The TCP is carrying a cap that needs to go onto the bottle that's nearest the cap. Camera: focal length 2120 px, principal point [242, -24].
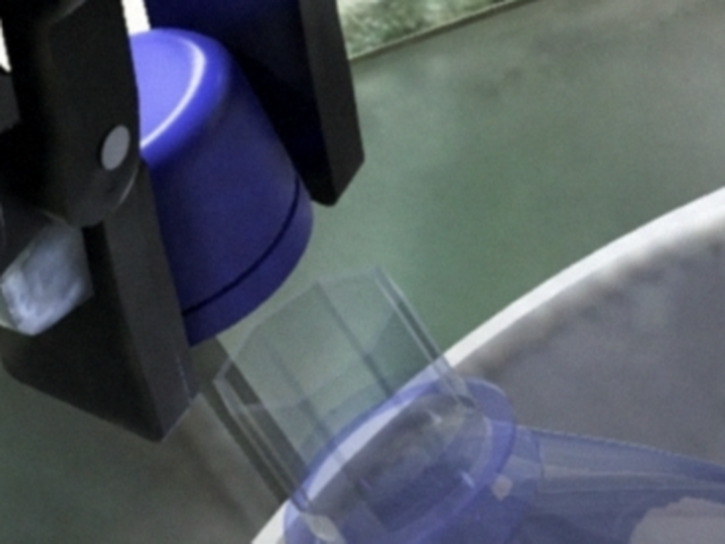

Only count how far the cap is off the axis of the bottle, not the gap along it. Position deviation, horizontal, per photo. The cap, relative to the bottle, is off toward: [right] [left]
Left
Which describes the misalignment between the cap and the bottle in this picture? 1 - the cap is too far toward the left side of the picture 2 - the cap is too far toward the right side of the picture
1
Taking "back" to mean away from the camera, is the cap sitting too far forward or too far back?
too far forward
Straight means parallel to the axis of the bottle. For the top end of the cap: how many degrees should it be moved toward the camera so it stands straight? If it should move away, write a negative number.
-11.4°
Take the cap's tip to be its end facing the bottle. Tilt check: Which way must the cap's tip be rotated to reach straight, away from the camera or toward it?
The tip must be rotated 11.4° toward the camera.
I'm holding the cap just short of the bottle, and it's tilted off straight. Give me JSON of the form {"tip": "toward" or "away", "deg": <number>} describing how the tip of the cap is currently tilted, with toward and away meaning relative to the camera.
{"tip": "away", "deg": 11.4}
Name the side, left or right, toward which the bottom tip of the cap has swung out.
left
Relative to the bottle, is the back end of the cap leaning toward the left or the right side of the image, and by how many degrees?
Toward the right side, 4.8 degrees
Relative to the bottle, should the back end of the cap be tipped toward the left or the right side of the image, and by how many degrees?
Toward the left side, 4.8 degrees
